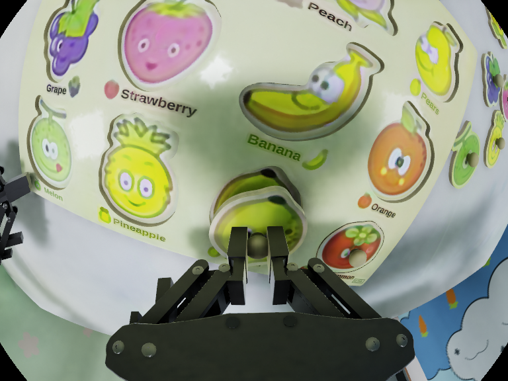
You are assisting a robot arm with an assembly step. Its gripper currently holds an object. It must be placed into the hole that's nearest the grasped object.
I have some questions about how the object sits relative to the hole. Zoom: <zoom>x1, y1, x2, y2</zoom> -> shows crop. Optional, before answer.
<zoom>160, 90, 350, 280</zoom>
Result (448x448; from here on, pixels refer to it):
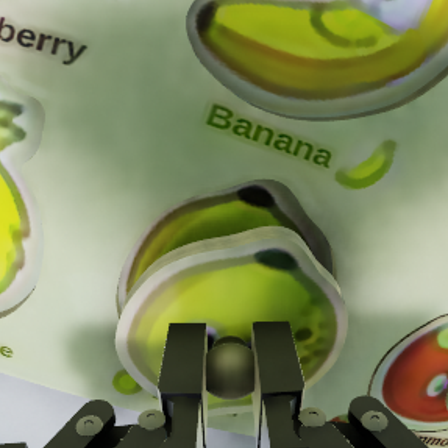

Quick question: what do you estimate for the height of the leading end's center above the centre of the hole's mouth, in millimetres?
8.1

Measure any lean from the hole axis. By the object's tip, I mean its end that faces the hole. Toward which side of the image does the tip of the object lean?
Right

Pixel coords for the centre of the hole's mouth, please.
[228, 300]

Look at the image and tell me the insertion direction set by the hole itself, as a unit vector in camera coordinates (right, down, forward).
[-0.06, -0.44, 0.90]

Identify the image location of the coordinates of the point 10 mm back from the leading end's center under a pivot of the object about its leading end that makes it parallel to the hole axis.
[234, 363]

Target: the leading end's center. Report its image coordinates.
[230, 333]

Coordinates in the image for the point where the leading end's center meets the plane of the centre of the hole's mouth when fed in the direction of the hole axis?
[228, 311]

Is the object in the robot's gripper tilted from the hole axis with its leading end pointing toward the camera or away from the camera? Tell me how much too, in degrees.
9° toward

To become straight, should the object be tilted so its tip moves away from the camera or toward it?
It should be tilted so its tip moves away from the camera.

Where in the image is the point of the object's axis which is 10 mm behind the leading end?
[231, 369]

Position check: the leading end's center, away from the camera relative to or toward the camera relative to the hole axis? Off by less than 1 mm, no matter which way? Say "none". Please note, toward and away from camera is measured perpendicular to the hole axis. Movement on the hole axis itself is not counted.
Away

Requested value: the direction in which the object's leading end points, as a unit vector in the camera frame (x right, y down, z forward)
[-0.01, -0.58, 0.81]

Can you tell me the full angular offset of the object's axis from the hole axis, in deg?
10
